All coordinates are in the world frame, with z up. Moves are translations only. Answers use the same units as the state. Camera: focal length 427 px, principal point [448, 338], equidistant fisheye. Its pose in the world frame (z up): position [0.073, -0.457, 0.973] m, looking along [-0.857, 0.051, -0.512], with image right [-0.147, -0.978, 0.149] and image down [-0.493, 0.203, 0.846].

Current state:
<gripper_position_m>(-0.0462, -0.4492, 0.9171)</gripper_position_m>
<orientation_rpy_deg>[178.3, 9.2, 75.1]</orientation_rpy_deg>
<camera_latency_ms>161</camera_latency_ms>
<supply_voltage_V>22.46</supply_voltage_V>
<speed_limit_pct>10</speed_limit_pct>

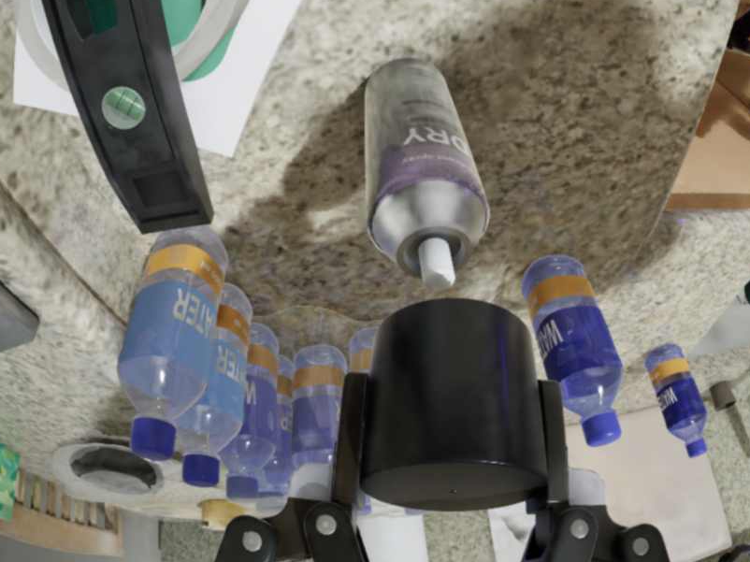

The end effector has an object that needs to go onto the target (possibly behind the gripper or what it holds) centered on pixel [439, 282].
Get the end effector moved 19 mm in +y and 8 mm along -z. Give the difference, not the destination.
(0.0000, 0.0190, -0.0080)
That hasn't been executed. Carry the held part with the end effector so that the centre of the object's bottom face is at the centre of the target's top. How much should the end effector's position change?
(-0.0025, 0.0005, -0.0302)
